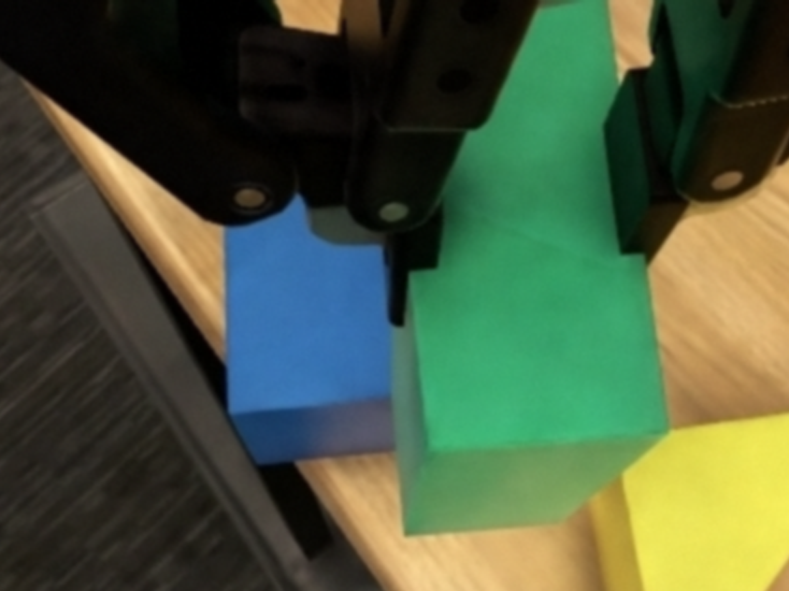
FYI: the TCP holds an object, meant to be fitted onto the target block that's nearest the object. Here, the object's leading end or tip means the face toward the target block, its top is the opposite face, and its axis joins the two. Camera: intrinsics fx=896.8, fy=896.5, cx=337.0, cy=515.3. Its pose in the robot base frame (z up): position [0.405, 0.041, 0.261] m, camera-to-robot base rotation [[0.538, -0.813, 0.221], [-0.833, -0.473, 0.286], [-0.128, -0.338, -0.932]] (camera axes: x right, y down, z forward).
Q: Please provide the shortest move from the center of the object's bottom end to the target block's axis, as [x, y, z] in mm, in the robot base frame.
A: [-6.6, 30.8, 0.0]
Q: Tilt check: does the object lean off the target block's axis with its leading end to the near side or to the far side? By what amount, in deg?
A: Far side, 9.3°
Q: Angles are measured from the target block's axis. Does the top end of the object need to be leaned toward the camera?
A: No
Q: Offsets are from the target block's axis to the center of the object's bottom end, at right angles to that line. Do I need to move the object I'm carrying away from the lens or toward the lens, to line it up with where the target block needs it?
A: I need to move it away from the lens.
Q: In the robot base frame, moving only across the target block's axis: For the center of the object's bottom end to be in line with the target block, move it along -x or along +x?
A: -x
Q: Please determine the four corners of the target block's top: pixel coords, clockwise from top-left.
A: (221, 200), (465, 167), (495, 386), (225, 417)
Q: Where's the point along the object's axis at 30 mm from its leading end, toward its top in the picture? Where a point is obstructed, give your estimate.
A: (464, 162)
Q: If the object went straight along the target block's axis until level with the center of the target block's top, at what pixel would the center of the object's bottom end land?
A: (452, 313)
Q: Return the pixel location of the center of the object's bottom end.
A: (451, 232)
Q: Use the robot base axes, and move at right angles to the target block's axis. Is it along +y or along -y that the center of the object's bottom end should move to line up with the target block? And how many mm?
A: +y, 30.8 mm
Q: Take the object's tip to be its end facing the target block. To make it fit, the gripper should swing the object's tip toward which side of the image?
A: Right
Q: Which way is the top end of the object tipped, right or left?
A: It's tipped right.
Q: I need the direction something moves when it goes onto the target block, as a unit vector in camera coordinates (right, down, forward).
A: [0.13, 0.34, 0.93]
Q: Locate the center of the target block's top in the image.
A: (349, 287)
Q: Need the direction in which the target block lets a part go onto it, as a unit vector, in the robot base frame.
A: [0.00, 0.00, -1.00]
